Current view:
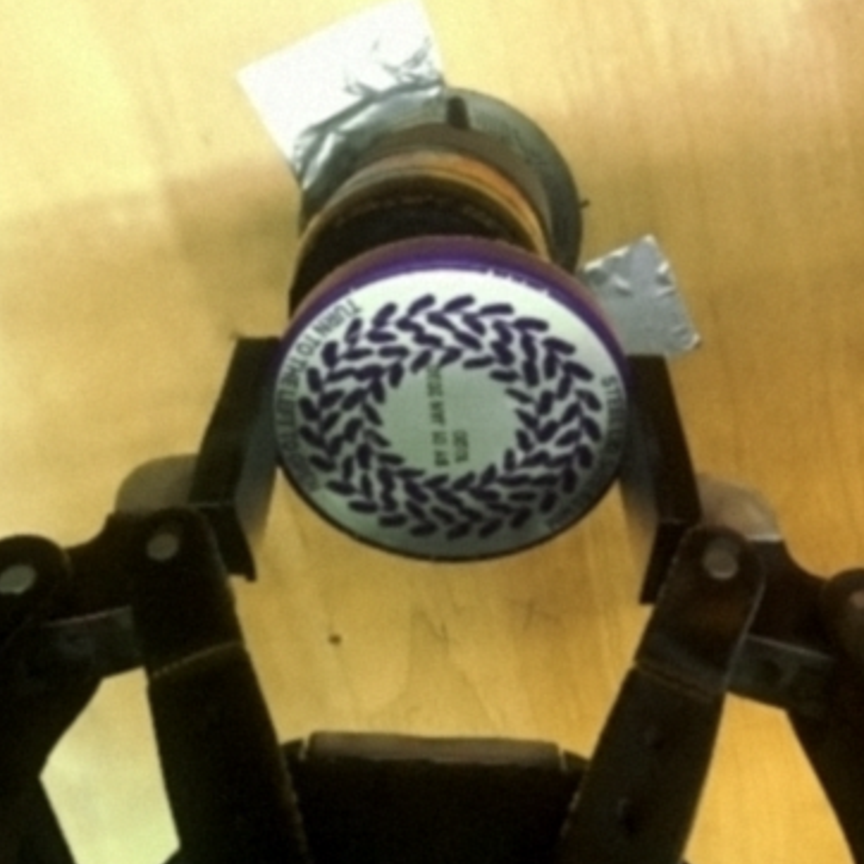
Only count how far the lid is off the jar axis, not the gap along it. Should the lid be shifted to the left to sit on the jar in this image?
Yes
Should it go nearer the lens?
No
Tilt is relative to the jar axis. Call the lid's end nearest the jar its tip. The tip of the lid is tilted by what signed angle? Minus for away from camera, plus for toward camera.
+13°
